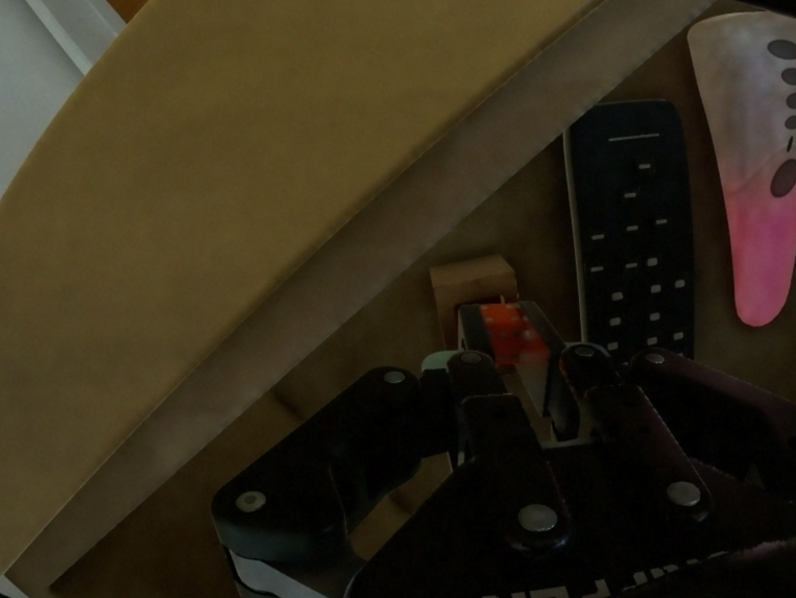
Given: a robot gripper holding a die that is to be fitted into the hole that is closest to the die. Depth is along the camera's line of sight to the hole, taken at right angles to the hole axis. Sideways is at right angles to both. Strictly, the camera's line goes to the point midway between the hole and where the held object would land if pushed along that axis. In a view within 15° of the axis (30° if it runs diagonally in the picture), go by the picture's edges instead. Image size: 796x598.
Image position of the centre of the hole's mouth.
(482, 323)
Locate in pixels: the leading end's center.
(493, 322)
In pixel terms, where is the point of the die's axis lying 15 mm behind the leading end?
(502, 345)
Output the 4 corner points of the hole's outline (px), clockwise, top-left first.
(452, 304), (503, 294), (510, 341), (461, 351)
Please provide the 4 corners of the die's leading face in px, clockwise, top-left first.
(472, 303), (517, 301), (513, 341), (470, 343)
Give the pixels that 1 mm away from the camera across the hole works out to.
2.7
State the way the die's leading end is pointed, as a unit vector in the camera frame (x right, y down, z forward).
[-0.04, -0.41, 0.91]
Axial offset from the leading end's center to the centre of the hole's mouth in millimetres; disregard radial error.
3.7 mm
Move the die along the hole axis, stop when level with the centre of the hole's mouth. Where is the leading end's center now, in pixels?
(491, 319)
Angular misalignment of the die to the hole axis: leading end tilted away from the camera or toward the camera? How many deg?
toward, 9.4°
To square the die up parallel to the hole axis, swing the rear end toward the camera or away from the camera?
toward
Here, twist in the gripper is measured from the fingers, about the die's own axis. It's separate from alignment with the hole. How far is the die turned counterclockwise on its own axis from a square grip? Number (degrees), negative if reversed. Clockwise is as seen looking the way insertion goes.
-0.6
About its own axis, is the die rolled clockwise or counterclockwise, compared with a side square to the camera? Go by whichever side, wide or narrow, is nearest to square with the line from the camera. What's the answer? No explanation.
clockwise
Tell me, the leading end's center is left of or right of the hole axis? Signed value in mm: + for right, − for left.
3.5
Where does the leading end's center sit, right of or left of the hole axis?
right
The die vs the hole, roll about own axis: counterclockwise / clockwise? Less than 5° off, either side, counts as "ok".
clockwise
